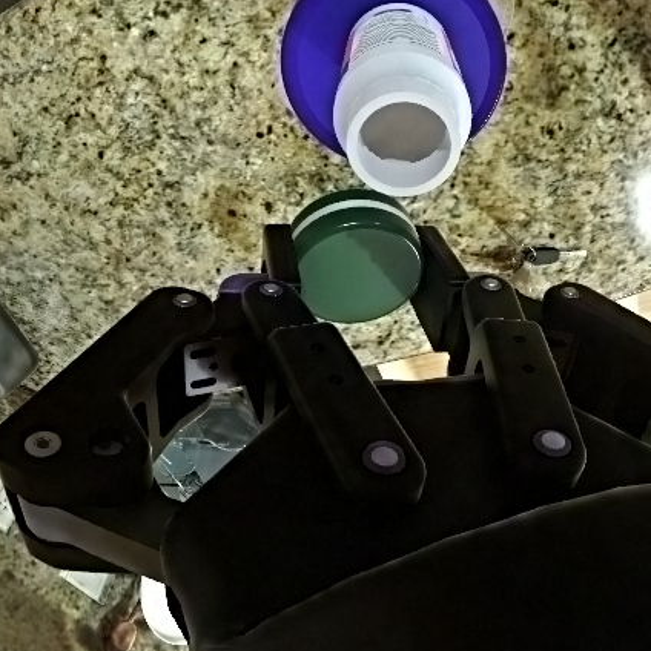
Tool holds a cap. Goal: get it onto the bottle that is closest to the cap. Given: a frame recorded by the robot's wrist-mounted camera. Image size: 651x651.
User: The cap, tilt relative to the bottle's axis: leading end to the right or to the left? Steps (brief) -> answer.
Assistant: Leading end at (350, 243)
10 mm back along its center line: (355, 266)
If it were straight, that would be at (348, 264)
The difference has a component of 6.9 px to the right
At about 3.59 px/mm, that's 6.9 / 3.59 = 1.9 mm
Its rear end leans asin(1.9 / 10) = 11° that way, so its leading end points to the left
Final answer: left

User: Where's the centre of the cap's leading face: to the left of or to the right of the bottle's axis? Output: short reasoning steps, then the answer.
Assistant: Leading end at (350, 243), bottle at (403, 146)
Gap along the axis ≈ 32.7 mm
Pushed straight on, it lands at (357, 187)
Its miss has a component of 45.4 px to the left
Scale that way ≈ 3.01 px/mm
Offset = 45.4 / 3.01 = 15.1 mm
Final answer: left

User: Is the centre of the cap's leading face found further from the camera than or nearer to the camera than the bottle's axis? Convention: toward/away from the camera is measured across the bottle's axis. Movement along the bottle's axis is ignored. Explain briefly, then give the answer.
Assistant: Leading end at (350, 243), bottle at (403, 146)
Gap along the axis ≈ 32.7 mm
Pushed straight on, it lands at (357, 187)
Its miss has a component of 42.7 px further from the camera
Scale that way ≈ 2.67 px/mm
Offset = 42.7 / 2.67 = 16.0 mm
Final answer: further

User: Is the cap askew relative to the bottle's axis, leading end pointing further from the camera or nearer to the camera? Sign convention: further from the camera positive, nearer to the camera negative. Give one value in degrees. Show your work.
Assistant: Leading end at (350, 243)
10 mm back along its center line: (355, 266)
If it were straight, that would be at (348, 264)
The difference has a component of 1.8 px further from the camera
At about 2.84 px/mm, that's 1.8 / 2.84 = 0.6 mm
Its rear end leans asin(0.6 / 10) = 3° that way, so its leading end points nearer to the camera
Final answer: -3
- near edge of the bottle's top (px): (406, 91)
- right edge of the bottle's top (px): (461, 148)
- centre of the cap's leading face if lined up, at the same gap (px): (406, 198)
